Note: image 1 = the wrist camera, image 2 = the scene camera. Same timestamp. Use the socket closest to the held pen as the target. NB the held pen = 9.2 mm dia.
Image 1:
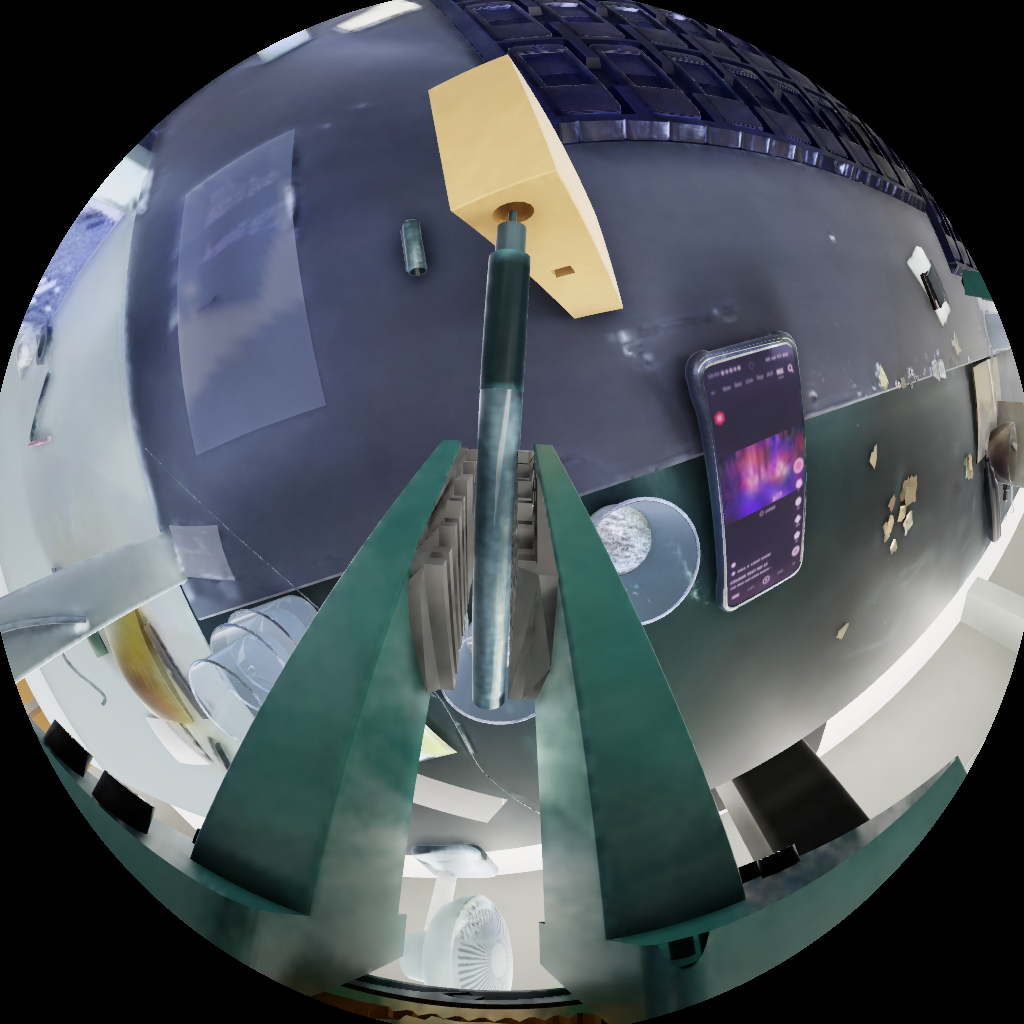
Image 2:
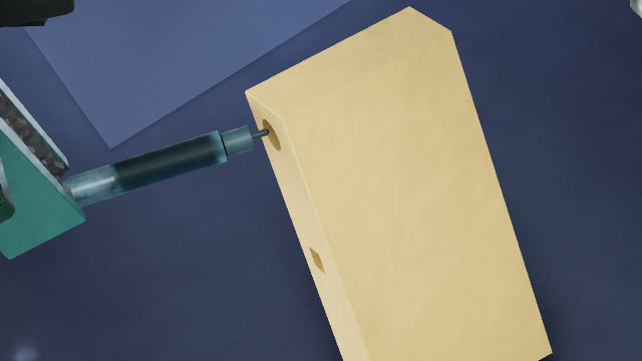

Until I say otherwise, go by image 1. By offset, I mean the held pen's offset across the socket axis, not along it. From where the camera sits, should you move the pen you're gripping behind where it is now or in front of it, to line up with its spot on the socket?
Behind
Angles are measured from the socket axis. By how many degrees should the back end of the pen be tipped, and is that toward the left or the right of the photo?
14°, toward the right.
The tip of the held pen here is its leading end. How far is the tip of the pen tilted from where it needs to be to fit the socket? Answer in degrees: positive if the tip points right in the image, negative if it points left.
+14°
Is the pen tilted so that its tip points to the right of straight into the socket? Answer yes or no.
yes
